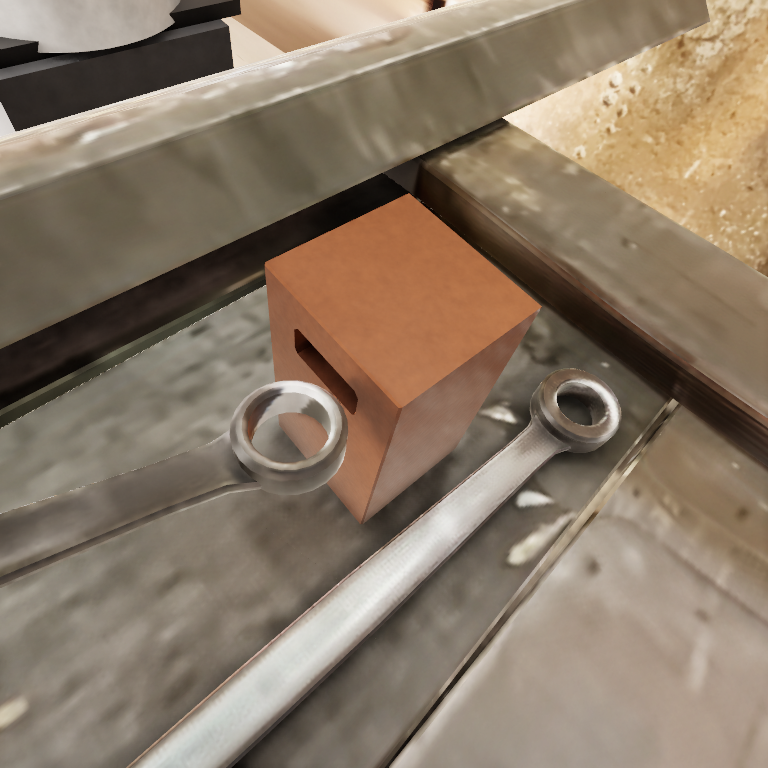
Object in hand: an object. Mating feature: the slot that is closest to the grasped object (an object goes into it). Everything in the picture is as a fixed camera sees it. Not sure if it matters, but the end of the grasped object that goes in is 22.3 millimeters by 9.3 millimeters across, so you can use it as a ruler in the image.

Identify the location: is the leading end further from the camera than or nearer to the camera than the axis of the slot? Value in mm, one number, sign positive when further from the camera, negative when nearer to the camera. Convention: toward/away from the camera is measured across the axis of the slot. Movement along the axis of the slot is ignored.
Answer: -13.2

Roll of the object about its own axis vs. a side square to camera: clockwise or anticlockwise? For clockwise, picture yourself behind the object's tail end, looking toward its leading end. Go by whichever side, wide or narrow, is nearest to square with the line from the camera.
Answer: Anticlockwise

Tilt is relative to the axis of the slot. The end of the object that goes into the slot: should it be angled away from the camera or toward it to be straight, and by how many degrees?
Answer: Away from the camera, 4°

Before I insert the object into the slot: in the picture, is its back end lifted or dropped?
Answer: Lifted

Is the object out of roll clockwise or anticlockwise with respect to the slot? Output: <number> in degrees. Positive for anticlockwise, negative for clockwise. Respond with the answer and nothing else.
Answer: 4

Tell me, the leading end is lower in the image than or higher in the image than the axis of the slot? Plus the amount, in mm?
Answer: Lower, 10.2 mm

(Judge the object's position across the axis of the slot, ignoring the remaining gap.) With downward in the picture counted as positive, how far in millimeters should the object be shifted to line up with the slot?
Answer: -10.2 mm

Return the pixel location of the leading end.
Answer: (342, 416)

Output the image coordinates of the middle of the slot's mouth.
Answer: (324, 371)

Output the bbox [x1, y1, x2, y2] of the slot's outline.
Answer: [294, 325, 358, 417]

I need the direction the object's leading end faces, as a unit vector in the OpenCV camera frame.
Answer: [0.88, -0.32, 0.36]

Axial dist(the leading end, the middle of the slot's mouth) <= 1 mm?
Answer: No

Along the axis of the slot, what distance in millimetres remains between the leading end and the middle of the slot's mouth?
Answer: 7.1 mm

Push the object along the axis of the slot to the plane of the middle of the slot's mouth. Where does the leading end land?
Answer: (368, 398)
